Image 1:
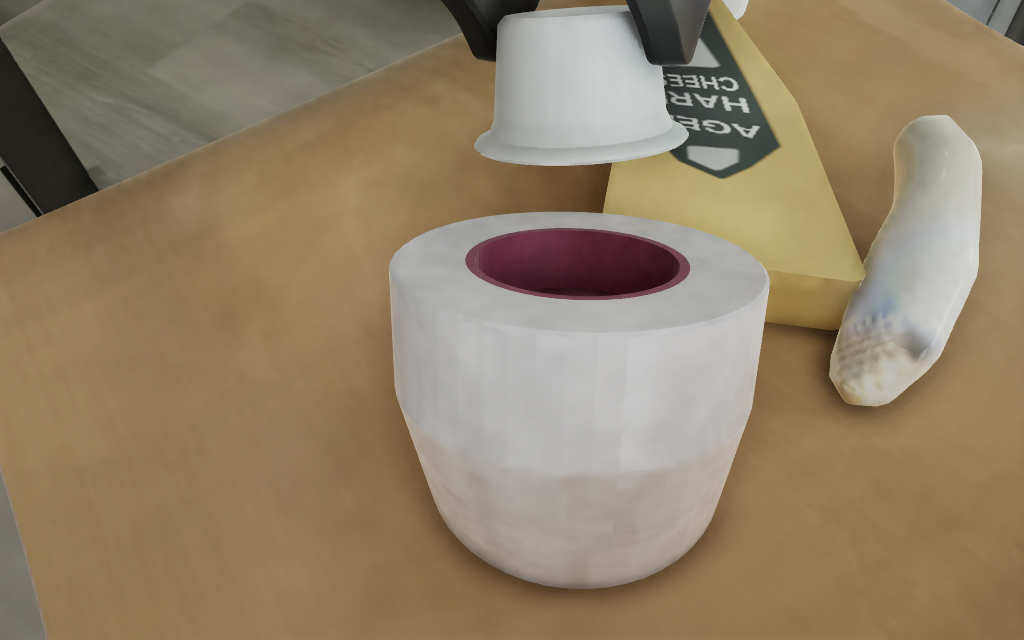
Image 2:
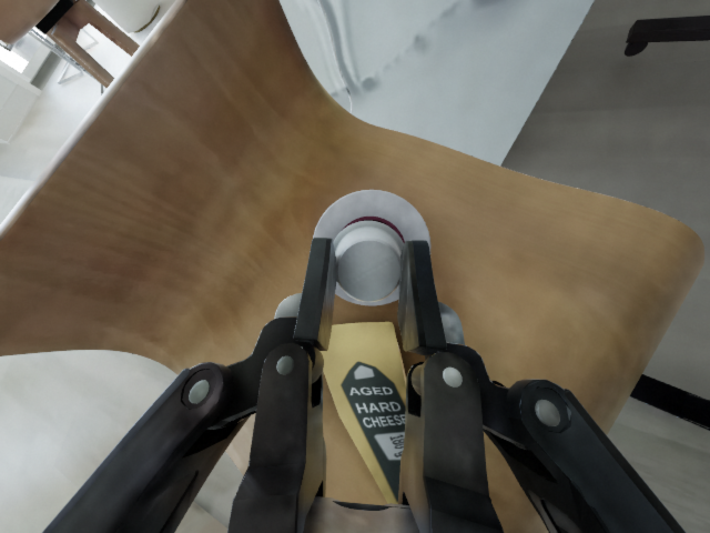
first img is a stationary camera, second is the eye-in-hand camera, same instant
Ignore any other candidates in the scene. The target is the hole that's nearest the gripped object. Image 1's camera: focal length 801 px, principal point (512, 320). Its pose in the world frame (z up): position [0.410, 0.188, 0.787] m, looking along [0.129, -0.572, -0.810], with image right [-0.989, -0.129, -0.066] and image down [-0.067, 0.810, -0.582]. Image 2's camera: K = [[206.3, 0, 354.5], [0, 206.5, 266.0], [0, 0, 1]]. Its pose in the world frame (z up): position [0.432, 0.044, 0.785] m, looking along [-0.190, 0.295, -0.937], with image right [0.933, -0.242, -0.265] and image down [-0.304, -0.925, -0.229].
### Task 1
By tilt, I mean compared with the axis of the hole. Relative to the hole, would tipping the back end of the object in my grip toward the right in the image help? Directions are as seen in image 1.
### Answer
Yes
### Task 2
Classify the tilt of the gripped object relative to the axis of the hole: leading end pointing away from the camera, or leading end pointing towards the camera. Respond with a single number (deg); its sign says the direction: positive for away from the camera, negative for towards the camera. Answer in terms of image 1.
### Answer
1
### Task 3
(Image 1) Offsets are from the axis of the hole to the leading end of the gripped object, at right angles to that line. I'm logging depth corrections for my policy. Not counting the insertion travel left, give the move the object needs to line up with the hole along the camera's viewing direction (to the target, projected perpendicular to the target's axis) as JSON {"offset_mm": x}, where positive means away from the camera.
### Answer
{"offset_mm": 1.7}
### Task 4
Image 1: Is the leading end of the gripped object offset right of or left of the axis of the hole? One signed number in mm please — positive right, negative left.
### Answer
-0.4
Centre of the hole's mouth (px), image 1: (576, 259)
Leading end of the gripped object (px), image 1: (580, 141)
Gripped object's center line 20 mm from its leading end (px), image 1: (576, 25)
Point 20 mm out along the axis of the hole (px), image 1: (581, 157)
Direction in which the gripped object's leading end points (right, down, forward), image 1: [0.07, 0.91, 0.40]
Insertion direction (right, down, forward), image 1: [-0.01, 0.92, 0.39]
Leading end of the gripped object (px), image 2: (367, 260)
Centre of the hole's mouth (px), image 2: (369, 252)
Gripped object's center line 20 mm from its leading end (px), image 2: (369, 270)
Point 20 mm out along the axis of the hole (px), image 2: (368, 261)
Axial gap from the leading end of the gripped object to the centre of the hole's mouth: 23.4 mm
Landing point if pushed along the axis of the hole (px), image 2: (369, 250)
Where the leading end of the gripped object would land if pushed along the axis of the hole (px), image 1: (574, 262)
